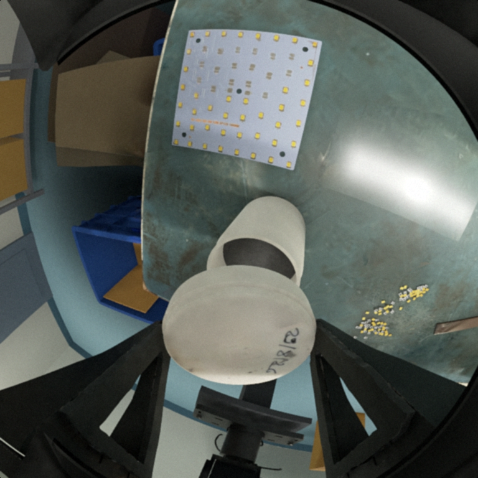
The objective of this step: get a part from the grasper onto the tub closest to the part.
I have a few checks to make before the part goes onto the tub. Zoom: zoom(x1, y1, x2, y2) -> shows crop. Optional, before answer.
zoom(100, 170, 350, 420)
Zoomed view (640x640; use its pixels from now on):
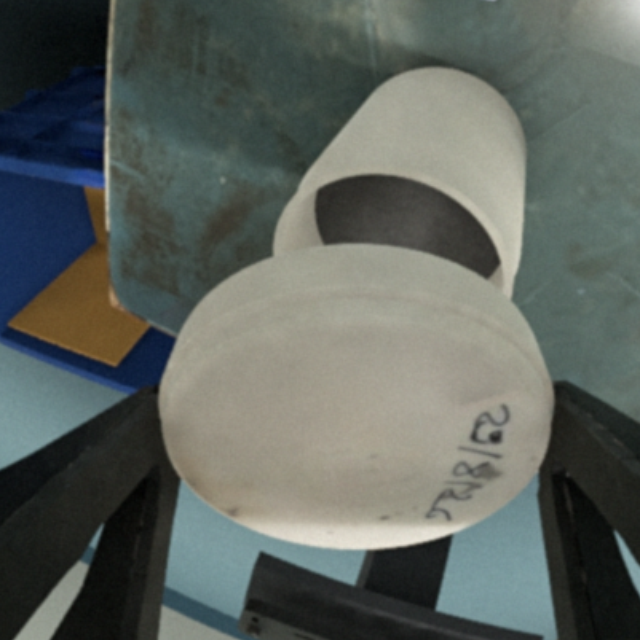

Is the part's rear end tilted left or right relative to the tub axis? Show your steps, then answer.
Leading end at (356, 392)
10 mm back along its center line: (356, 437)
If it were straight, that would be at (338, 435)
The difference has a component of 16.6 px right
At about 6.29 px/mm, that's 16.6 / 6.29 = 2.6 mm
Its rear end leans asin(2.6 / 10) = 15° that way, so its leading end points left
Final answer: Right

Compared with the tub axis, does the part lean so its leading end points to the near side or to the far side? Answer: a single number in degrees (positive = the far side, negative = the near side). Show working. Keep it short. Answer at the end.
Leading end at (356, 392)
10 mm back along its center line: (356, 437)
If it were straight, that would be at (338, 435)
The difference has a component of 2.7 px to the near side
At about 3.58 px/mm, that's 2.7 / 3.58 = 0.8 mm
Its rear end leans asin(0.8 / 10) = 5° that way, so its leading end points to the far side
Final answer: +5

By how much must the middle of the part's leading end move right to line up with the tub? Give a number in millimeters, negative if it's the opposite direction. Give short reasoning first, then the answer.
Leading end at (356, 392), tub at (388, 277)
Gap along the axis ≈ 33.6 mm
Pushed straight on, it lands at (400, 279)
Its miss has a component of 12.0 px right
Scale that way ≈ 4.67 px/mm
Offset = 12.0 / 4.67 = 2.6 mm
Final answer: -2.6

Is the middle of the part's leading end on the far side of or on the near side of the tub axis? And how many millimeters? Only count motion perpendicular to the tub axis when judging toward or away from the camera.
Near side, 0.7 mm

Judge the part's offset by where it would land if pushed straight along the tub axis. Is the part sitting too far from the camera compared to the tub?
No
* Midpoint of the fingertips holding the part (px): (356, 420)
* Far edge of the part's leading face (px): (318, 486)
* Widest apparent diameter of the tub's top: 244 px
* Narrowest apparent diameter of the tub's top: 193 px
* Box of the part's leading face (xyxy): [175, 241, 538, 489]
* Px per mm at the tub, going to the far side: 3.6
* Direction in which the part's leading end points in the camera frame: [0.01, -0.46, 0.89]
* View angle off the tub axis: 39 degrees
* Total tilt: 16 degrees
